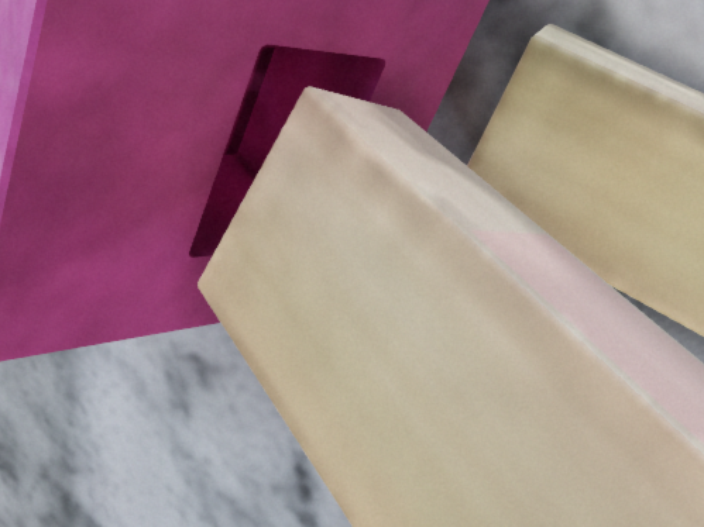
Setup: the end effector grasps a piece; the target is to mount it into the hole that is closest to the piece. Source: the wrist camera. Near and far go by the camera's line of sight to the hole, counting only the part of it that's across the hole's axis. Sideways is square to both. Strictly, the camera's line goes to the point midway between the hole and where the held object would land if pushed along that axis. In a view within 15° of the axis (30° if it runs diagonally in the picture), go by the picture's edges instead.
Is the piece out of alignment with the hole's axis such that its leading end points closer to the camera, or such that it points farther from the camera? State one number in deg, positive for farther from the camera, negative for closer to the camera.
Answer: -2.6

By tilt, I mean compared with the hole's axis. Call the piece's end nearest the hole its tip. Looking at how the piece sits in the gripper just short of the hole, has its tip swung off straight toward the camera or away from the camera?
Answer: Its tip has swung 2.6° toward the camera.

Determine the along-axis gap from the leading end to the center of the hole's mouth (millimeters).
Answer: 4.7 mm

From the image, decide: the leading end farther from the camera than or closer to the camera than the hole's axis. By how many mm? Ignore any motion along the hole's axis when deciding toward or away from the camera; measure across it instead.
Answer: Farther, 0.3 mm

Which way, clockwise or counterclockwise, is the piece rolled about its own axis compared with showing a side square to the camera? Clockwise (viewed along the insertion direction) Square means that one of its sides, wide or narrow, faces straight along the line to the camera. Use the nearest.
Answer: Counterclockwise

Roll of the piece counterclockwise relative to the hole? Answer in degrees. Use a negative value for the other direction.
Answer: -9.7

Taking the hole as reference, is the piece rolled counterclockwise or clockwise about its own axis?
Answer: Clockwise

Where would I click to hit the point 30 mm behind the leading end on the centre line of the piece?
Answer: (502, 421)

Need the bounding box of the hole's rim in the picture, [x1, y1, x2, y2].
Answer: [187, 43, 387, 258]

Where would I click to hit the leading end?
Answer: (299, 194)

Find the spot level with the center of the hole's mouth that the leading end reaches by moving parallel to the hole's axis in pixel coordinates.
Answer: (278, 169)

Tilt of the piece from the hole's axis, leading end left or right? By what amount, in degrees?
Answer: Left, 1.6°

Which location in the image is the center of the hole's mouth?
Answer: (287, 158)

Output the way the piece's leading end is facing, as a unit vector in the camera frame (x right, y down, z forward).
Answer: [-0.57, -0.53, 0.63]
